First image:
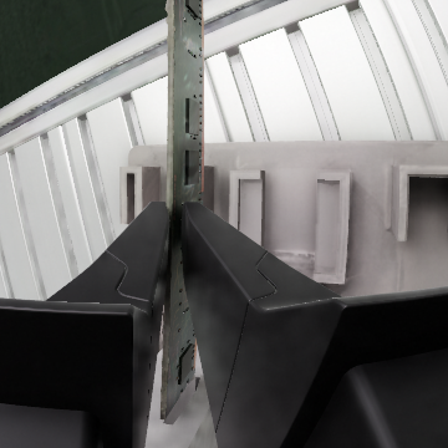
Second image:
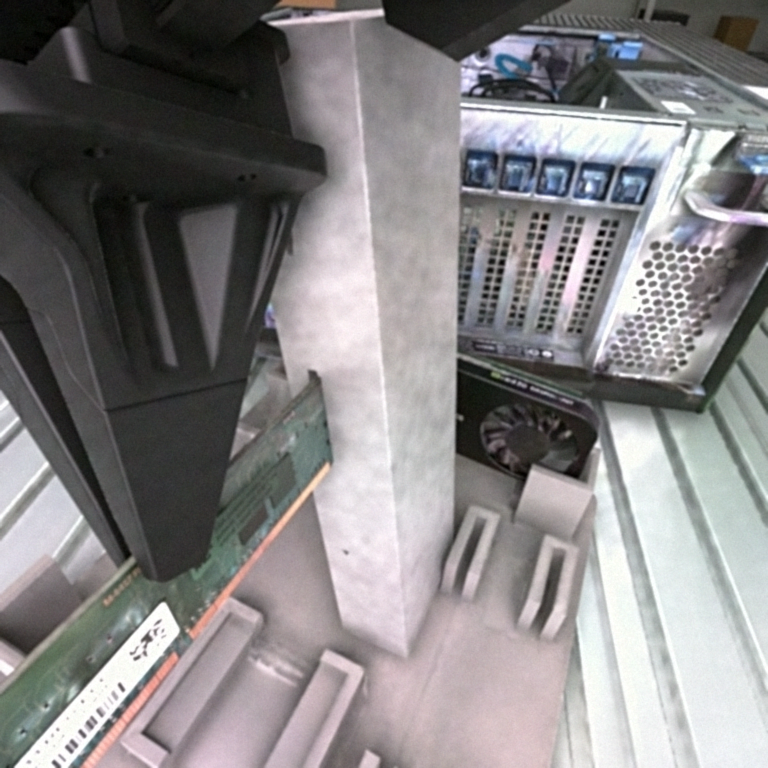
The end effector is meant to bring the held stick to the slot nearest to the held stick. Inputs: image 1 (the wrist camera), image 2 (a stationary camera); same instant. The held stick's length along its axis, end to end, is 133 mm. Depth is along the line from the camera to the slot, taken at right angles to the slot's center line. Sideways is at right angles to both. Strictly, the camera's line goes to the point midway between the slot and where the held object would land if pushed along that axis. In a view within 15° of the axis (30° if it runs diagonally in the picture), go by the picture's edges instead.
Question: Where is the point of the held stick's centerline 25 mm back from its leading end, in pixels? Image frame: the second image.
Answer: (272,482)

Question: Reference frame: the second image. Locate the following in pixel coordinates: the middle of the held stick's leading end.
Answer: (326,421)

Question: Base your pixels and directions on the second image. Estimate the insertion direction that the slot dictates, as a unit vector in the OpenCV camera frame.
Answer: [0.43, -0.56, 0.71]

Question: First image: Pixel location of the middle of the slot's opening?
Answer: (184,398)

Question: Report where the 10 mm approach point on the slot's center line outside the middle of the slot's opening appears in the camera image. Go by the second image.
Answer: (301,438)

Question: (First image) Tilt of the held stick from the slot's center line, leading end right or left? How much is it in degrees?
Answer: 0.6 degrees left

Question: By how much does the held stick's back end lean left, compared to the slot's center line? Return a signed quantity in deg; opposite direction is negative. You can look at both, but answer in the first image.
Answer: -0.6

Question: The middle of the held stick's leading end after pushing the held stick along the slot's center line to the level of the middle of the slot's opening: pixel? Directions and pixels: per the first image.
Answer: (179,395)

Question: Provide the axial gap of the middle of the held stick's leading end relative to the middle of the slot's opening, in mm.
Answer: 0.6

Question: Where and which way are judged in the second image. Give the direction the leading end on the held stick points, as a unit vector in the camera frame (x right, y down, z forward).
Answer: [0.45, -0.54, 0.71]

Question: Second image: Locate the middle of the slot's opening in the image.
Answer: (320,415)

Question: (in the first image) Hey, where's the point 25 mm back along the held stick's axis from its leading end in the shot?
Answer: (183,323)

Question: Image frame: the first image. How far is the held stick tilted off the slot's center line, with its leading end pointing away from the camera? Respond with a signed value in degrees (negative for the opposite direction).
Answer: 1.8

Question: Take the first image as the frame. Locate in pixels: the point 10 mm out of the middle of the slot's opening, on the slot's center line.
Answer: (185,371)

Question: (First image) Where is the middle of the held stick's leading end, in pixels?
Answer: (179,394)

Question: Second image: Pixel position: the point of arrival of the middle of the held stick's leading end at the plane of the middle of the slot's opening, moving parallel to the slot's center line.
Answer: (327,420)

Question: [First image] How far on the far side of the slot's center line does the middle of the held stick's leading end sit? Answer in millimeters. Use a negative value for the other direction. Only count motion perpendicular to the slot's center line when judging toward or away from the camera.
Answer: 1.6

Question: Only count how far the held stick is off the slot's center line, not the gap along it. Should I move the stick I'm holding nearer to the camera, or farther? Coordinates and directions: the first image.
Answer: I should move it nearer.
